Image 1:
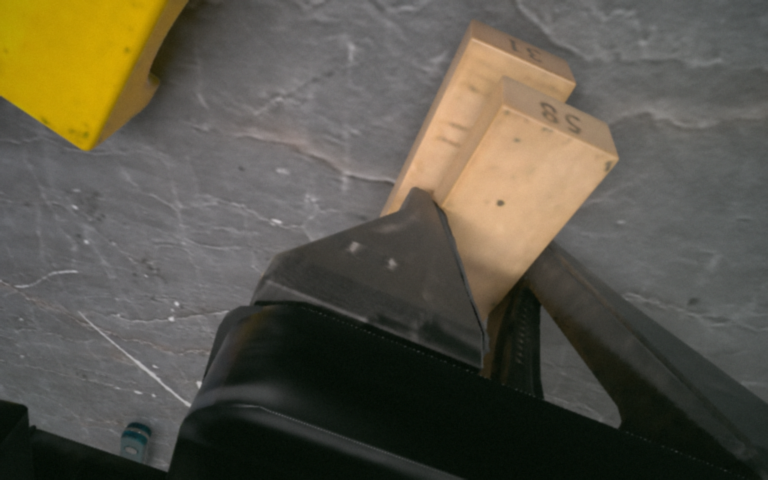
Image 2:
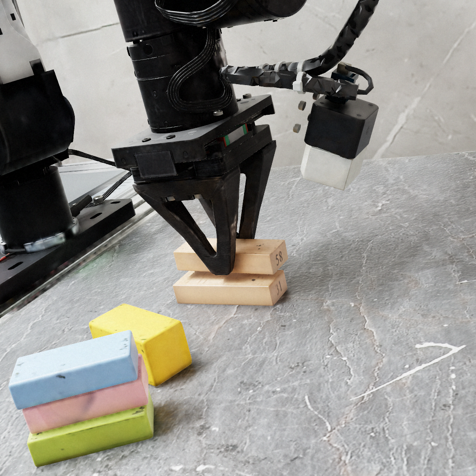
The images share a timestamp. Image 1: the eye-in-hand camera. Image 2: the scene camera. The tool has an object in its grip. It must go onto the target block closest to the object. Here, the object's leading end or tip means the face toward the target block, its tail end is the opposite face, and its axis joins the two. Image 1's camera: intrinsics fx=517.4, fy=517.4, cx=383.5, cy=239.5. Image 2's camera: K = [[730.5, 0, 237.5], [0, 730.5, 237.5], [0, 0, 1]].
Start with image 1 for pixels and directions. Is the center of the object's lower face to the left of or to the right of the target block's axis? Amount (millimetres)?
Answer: right, 5.4 mm
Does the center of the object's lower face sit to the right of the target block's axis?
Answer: yes
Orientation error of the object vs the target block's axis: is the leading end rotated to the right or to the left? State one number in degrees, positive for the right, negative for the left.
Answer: 1
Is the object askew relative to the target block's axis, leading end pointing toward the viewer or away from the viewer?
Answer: toward
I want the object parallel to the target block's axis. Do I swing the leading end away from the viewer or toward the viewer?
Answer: away
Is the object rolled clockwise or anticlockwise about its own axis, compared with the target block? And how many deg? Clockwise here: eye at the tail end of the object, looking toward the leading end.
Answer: clockwise, 1°
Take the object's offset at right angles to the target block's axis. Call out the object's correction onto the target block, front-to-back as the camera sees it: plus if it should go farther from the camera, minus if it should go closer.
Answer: -4.5 mm
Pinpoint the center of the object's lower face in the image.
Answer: x=468, y=227
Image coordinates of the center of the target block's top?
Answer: x=448, y=197
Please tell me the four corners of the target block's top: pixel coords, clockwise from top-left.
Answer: x=470, y=34, x=580, y=83, x=433, y=308, x=354, y=278
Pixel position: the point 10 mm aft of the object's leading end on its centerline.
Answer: x=467, y=254
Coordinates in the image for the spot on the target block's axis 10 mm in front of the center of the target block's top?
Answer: x=446, y=220
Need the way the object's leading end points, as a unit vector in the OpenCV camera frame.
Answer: [0.16, -0.63, 0.76]
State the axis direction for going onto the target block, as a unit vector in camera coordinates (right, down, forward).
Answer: [0.15, -0.61, 0.78]
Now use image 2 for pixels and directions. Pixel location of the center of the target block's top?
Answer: x=226, y=277
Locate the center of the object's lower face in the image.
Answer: x=232, y=264
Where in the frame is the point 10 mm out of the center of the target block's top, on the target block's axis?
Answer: x=223, y=264
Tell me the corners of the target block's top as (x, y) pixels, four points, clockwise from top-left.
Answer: x=171, y=285, x=189, y=269, x=284, y=269, x=269, y=286
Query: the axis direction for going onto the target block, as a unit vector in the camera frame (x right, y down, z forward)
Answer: [0.22, 0.92, 0.34]
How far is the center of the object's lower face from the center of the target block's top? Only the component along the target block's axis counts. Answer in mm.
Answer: 6.3 mm
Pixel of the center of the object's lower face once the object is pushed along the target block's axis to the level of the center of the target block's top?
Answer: x=234, y=273
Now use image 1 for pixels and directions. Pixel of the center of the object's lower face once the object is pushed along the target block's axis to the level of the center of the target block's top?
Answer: x=469, y=213
